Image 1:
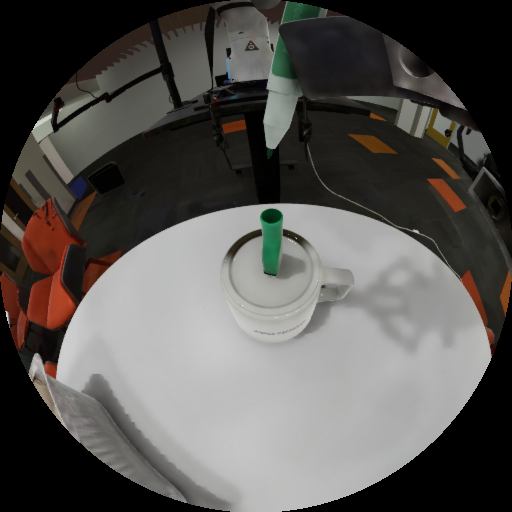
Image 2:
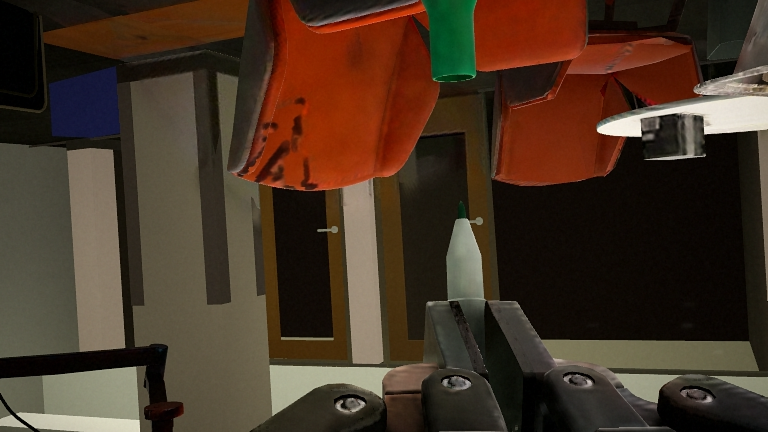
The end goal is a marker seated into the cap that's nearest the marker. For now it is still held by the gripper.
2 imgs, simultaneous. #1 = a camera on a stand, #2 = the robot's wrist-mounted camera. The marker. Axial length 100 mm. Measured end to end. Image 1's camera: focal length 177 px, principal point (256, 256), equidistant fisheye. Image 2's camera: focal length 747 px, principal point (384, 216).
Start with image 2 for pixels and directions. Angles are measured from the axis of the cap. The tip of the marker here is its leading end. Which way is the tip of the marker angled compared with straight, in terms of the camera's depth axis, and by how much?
Away from the camera, 15°
